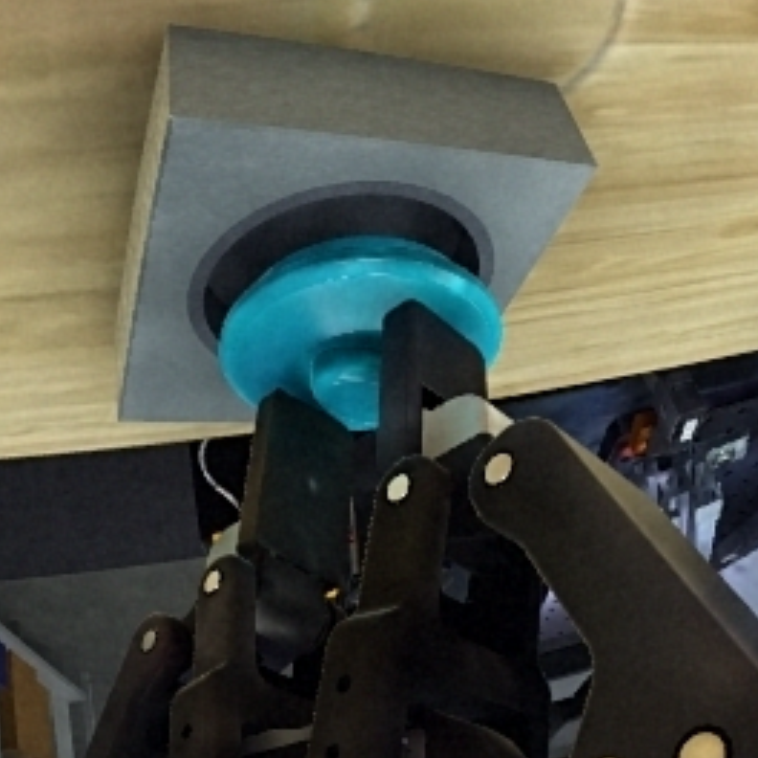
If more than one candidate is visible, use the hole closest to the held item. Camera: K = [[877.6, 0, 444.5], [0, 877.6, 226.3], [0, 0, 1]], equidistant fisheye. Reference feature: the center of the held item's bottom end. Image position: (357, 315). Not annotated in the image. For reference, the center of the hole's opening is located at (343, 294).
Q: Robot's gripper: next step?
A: Tilt the held item's back end 5 degrees right and 3 degrees away from the camera, pivoting on its leading end. Move the held item 1.8 mm left and 3.3 mm toward the camera. Then push it straight in.

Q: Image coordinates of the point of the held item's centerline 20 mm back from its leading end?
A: (367, 396)

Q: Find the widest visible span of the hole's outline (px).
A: 281 px

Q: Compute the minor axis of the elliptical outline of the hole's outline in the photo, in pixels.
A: 172 px

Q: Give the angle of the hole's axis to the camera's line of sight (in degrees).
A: 53 degrees

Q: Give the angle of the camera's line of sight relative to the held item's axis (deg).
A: 51 degrees

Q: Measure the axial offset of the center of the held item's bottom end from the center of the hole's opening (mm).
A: 3.3 mm

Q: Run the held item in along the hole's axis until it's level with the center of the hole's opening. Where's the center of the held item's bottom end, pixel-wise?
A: (354, 302)

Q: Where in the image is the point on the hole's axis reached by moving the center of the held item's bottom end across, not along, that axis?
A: (346, 307)

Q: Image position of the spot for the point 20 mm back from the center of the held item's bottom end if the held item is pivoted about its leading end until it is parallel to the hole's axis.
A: (376, 397)
